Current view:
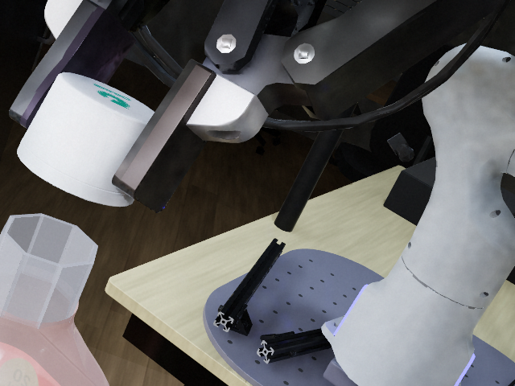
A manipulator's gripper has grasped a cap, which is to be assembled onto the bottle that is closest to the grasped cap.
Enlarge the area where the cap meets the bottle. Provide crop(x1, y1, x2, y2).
crop(0, 30, 300, 330)
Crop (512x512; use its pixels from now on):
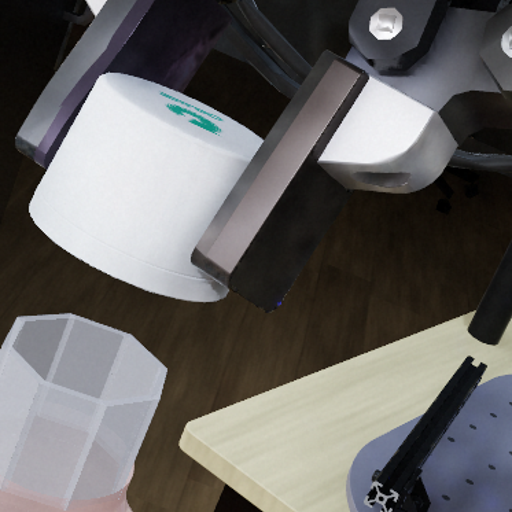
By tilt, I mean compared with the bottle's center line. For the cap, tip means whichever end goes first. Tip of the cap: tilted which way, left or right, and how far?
4° to the left
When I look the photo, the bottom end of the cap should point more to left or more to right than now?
right
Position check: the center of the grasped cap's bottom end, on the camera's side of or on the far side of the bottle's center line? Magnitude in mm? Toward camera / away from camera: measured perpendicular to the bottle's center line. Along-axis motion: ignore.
0 mm
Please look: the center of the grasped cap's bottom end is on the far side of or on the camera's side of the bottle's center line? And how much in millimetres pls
0 mm
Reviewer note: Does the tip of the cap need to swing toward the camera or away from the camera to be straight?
The tip needs to swing 6° away from the camera.
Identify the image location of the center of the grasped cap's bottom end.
x=130, y=249
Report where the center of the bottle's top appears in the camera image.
x=87, y=357
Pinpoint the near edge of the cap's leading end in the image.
x=119, y=281
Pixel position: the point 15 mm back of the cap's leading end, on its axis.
x=170, y=164
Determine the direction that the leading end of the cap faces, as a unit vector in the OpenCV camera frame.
[-0.46, 0.86, 0.21]
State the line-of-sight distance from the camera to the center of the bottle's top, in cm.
21.0 cm
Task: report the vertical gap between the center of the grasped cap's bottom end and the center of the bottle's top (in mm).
20
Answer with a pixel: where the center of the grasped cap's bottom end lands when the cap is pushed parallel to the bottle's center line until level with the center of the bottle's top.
x=89, y=358
